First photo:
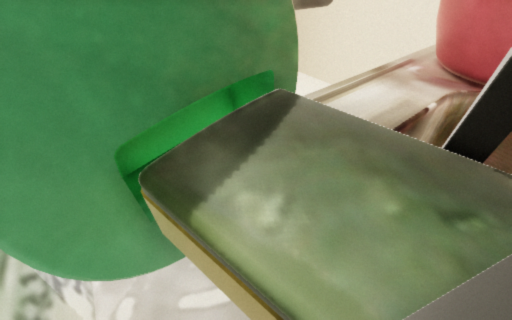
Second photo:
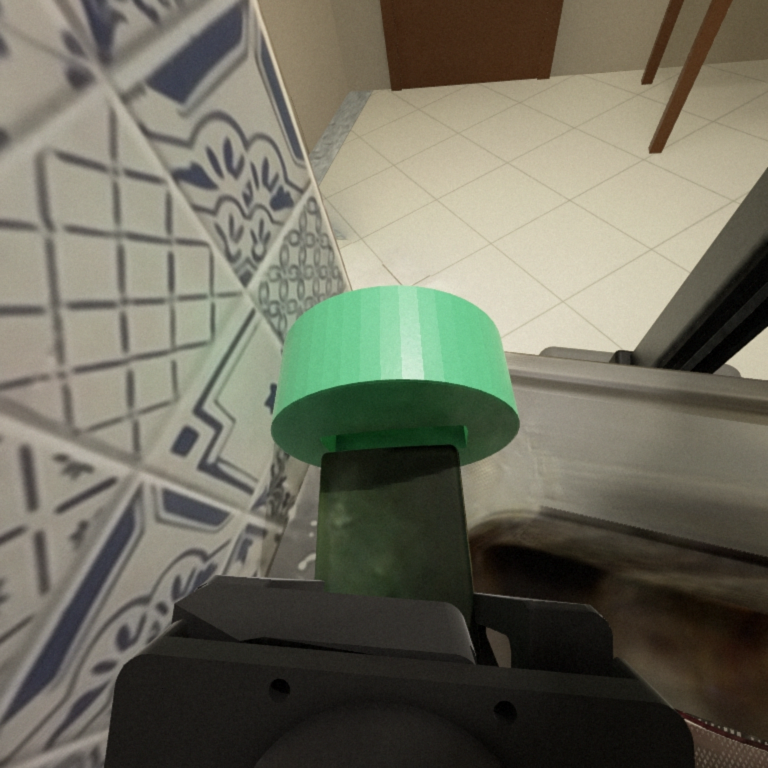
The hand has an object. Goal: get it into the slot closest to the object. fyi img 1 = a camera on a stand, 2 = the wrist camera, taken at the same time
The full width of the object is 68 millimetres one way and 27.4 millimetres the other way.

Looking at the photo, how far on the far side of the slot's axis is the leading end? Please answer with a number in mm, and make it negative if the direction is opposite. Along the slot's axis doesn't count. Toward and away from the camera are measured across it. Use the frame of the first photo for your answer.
-0.6
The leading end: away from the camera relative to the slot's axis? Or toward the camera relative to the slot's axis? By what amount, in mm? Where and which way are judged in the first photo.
Toward, 0.6 mm
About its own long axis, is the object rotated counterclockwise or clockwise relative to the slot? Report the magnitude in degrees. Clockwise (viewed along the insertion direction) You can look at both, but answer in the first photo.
Clockwise, 1 degree
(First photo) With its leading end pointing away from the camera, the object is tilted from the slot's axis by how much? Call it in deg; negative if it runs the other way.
-3
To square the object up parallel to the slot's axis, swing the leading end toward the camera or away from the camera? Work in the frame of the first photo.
Away
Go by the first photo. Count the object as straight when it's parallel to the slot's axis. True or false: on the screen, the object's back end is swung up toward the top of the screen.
False
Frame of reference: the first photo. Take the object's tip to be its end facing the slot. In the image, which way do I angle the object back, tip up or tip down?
Tip down
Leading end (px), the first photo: x=226, y=143
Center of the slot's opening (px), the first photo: x=221, y=132
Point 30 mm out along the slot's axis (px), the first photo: x=288, y=163
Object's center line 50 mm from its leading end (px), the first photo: x=357, y=219
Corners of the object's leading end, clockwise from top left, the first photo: x=127, y=166, x=278, y=82, x=271, y=133, x=157, y=223
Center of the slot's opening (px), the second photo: x=394, y=441
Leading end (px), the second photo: x=390, y=452
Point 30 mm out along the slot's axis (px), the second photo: x=396, y=502
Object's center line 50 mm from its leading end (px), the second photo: x=393, y=561
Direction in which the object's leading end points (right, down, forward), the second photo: [-0.02, -0.90, 0.44]
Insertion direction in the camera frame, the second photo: [-0.02, -0.86, 0.51]
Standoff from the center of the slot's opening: 4.8 mm
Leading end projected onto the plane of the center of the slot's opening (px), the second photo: x=389, y=443
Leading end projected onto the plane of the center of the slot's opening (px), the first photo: x=216, y=139
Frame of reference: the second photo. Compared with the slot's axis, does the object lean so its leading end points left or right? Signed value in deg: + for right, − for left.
0
